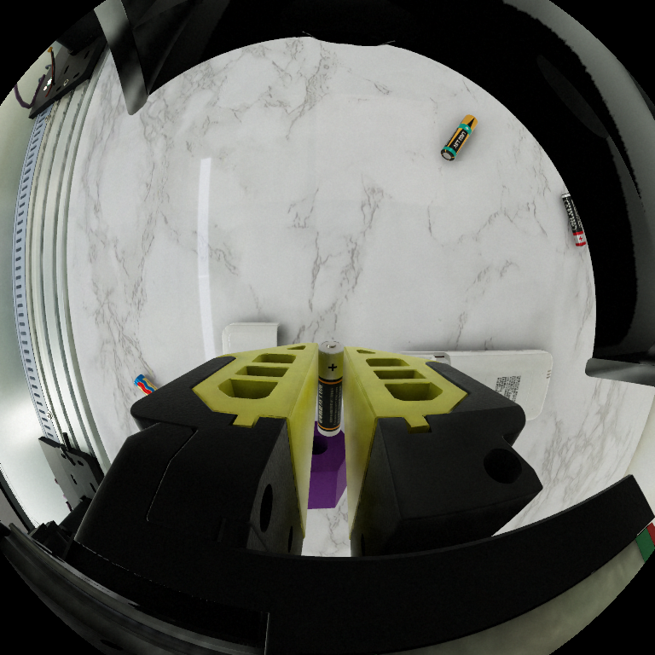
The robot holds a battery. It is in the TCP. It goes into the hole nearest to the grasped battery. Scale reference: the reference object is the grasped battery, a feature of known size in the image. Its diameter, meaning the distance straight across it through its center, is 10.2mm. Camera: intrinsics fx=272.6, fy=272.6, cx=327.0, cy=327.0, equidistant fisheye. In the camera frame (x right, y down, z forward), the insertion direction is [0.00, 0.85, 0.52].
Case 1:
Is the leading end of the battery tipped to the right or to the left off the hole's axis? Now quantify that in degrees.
1° left
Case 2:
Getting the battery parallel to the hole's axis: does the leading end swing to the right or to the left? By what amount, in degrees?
1° right
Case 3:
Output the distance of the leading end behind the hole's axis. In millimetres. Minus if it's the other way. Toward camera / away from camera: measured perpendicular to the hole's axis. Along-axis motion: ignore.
1
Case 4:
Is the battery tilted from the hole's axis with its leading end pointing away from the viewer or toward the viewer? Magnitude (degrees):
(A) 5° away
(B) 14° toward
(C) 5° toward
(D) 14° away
C
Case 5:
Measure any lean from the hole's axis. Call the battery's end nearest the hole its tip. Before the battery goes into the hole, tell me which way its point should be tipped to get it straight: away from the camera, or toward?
Away
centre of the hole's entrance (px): (316,444)
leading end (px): (329,429)
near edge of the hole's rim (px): (316,454)
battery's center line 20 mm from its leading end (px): (330,396)
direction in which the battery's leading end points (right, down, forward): [-0.02, 0.90, 0.44]
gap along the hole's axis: 12 mm
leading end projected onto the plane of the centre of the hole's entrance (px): (328,443)
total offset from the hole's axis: 6 mm
